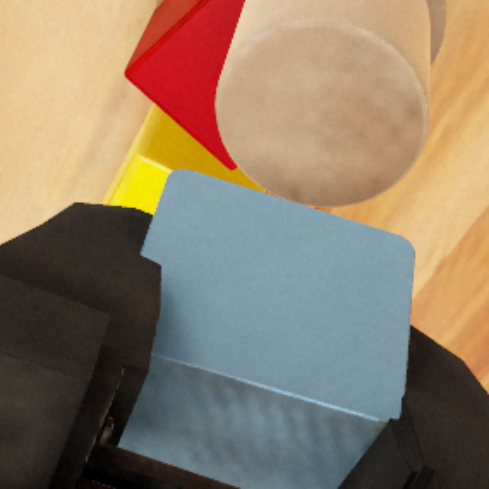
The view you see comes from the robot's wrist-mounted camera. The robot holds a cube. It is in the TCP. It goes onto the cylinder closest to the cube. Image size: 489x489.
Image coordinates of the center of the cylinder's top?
(321, 122)

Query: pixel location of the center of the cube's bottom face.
(264, 284)

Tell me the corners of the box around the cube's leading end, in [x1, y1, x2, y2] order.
[129, 163, 415, 386]

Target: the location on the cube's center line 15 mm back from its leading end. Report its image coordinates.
(245, 372)

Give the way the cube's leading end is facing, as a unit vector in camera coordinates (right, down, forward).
[0.09, -0.70, 0.71]

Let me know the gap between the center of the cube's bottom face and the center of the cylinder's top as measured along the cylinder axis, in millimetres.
19

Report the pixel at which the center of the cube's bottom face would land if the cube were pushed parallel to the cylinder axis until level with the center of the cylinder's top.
(281, 201)

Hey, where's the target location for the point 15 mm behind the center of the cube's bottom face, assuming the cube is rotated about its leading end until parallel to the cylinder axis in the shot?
(248, 364)

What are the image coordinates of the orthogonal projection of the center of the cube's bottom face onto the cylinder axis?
(307, 202)

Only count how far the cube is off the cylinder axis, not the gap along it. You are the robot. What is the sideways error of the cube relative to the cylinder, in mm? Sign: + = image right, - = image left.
-3 mm

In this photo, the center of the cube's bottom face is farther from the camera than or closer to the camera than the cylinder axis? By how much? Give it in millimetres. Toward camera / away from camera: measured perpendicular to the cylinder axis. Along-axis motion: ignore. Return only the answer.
14 mm farther

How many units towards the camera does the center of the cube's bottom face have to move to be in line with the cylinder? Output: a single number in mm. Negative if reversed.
14

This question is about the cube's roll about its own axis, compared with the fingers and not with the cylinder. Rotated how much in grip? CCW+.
+6°

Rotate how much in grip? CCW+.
-6°

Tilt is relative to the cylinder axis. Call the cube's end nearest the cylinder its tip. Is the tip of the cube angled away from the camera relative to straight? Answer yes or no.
no

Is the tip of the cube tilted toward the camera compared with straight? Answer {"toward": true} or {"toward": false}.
{"toward": true}
